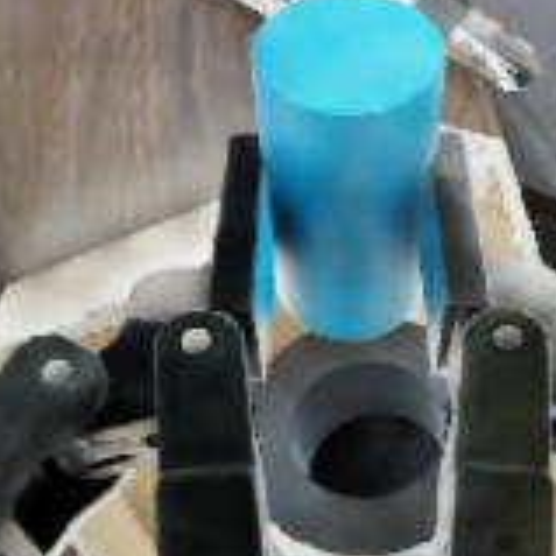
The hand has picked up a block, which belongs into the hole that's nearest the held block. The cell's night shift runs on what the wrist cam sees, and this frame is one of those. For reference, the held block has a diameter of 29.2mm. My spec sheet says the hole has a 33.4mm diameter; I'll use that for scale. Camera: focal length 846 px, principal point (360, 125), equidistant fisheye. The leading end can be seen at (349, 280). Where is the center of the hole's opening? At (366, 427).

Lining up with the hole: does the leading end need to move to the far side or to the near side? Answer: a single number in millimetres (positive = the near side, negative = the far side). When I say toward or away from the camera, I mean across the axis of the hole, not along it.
18

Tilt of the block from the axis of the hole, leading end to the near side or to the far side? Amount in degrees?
2° to the far side

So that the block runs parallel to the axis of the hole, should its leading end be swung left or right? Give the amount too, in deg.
6° right

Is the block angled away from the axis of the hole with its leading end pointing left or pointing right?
left

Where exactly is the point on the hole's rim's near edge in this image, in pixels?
(381, 496)

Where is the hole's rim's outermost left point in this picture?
(290, 442)

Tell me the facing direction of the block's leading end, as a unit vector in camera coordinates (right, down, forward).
[0.00, 0.72, 0.69]

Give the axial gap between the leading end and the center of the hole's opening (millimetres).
29

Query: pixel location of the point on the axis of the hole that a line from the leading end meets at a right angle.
(349, 358)

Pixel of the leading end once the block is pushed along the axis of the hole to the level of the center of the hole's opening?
(365, 356)

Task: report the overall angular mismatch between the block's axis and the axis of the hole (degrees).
7
